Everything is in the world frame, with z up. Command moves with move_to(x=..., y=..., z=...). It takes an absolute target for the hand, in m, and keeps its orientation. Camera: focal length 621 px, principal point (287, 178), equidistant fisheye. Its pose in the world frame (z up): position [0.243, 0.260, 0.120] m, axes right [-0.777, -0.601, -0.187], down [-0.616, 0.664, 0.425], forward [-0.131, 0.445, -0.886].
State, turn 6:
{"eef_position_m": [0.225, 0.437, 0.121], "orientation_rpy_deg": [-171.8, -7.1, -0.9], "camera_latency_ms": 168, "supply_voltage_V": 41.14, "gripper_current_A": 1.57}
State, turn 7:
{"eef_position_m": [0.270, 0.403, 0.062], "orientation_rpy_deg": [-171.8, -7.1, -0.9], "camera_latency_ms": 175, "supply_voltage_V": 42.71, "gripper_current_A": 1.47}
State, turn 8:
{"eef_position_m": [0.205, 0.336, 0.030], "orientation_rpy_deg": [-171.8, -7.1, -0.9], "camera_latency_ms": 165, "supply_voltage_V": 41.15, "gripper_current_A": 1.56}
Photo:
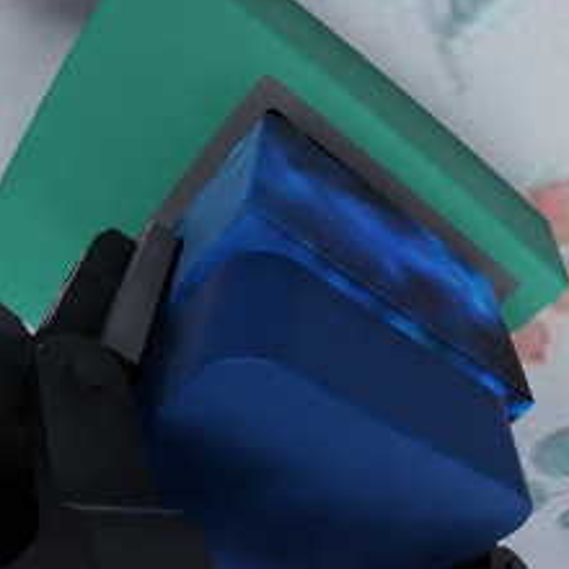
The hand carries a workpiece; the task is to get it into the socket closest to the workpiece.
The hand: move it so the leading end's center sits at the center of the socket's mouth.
move_to(x=0.204, y=0.338, z=0.023)
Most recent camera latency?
165 ms
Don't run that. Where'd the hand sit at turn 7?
[0.270, 0.403, 0.062]
